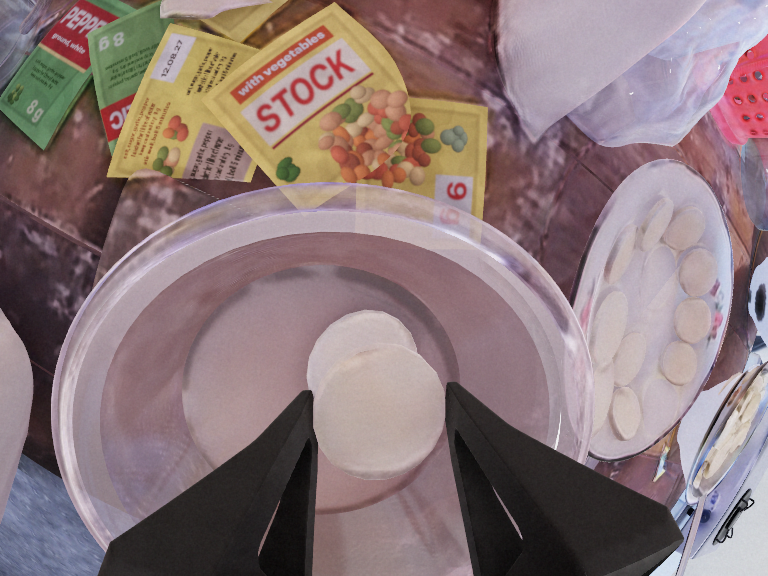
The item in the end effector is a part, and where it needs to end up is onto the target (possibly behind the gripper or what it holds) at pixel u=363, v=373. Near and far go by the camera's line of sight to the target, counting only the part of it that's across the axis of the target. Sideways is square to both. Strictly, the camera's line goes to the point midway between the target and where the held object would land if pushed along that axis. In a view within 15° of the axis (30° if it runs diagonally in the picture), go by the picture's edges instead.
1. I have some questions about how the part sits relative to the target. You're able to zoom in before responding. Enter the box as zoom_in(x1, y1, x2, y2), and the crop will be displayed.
zoom_in(230, 250, 480, 500)
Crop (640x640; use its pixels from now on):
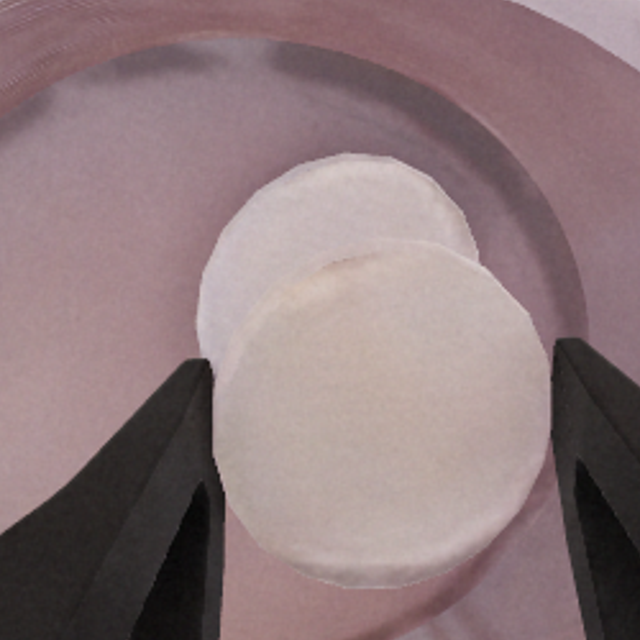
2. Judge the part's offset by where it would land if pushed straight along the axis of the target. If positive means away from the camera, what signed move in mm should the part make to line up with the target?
+3.3 mm
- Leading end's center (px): (384, 417)
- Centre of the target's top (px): (341, 315)
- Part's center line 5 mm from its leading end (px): (393, 437)
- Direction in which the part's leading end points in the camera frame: [-0.22, -0.15, 0.96]
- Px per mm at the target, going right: 6.1
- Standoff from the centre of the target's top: 40.1 mm
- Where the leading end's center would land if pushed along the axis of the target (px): (332, 299)
